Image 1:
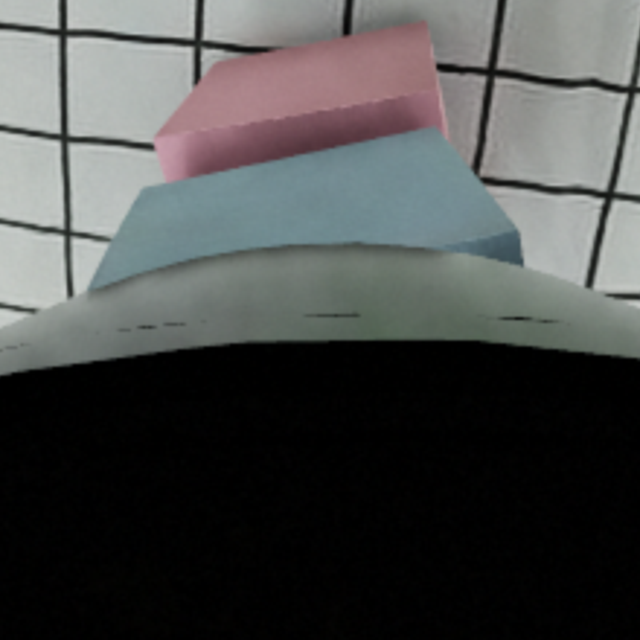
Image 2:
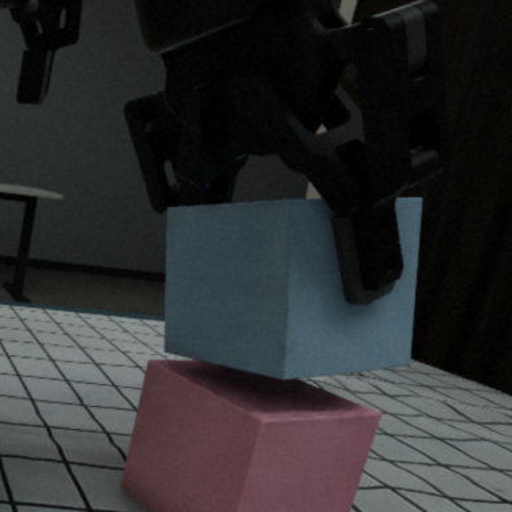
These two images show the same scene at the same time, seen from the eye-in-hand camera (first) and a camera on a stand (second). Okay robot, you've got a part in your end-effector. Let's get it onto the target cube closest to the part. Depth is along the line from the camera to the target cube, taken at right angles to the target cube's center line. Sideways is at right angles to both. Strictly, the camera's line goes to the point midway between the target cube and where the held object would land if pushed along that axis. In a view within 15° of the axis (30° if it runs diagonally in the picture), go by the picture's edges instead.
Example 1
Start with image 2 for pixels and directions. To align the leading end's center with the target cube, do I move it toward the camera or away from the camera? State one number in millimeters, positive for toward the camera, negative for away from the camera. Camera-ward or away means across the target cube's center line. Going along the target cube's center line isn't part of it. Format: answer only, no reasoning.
+5
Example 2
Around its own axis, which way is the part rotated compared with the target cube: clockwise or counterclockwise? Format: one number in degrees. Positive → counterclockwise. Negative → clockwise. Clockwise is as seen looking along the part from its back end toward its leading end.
-0.5
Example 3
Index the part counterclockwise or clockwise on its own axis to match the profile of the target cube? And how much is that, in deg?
0.5° counterclockwise
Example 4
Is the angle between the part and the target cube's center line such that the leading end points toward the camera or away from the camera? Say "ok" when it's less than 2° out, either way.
ok
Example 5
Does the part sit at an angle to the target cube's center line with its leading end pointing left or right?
right
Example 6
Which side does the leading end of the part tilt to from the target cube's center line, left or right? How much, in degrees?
11.0° right
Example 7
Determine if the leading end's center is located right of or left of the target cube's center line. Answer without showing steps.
right
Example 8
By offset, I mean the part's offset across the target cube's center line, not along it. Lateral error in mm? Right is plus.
6 mm
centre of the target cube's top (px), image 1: (320, 243)
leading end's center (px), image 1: (317, 294)
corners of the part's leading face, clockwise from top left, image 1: (139, 185), (435, 124), (476, 384), (212, 436)
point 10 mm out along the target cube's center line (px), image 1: (316, 262)
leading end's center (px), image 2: (278, 359)
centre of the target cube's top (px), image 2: (258, 384)
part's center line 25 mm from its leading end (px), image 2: (281, 305)
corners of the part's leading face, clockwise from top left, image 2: (163, 354), (274, 341), (411, 365), (284, 383)
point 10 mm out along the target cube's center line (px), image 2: (263, 364)
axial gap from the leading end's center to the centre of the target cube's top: 13 mm
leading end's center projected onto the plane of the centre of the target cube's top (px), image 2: (271, 385)
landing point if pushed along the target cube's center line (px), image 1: (322, 267)
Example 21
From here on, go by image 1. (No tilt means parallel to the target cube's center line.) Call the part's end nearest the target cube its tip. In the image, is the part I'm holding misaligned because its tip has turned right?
No
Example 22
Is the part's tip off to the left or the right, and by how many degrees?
The left, 6.5°
